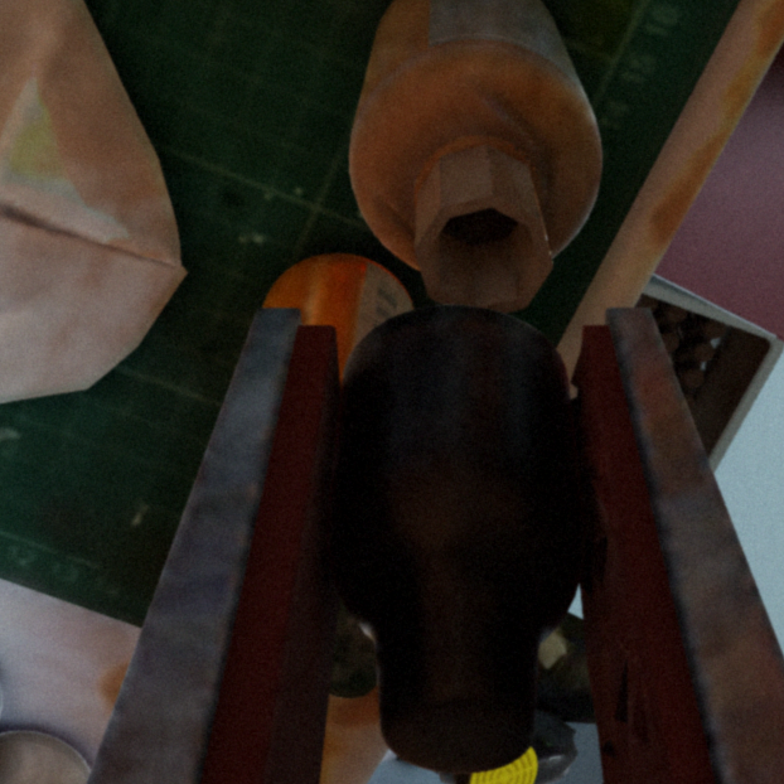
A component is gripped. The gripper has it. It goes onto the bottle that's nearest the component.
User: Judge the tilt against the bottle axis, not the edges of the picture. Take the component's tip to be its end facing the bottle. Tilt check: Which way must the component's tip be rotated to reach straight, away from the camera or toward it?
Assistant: The tip must be rotated 15° away from the camera.
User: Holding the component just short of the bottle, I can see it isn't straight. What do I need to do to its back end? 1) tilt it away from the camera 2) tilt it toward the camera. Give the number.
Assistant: 2
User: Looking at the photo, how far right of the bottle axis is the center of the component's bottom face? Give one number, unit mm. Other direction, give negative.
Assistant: -3.5
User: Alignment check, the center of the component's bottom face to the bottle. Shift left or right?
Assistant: right
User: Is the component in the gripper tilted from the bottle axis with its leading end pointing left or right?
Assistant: right
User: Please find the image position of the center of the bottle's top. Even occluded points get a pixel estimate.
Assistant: (483, 258)
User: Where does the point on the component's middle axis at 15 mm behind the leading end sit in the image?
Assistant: (455, 550)
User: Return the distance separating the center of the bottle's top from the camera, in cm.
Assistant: 10.6 cm
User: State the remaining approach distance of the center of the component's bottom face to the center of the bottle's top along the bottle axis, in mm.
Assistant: 21.1 mm
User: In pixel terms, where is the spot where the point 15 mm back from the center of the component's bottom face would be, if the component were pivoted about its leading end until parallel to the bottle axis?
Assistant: (458, 511)
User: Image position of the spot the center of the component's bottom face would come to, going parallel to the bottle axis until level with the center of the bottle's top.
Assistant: (451, 261)
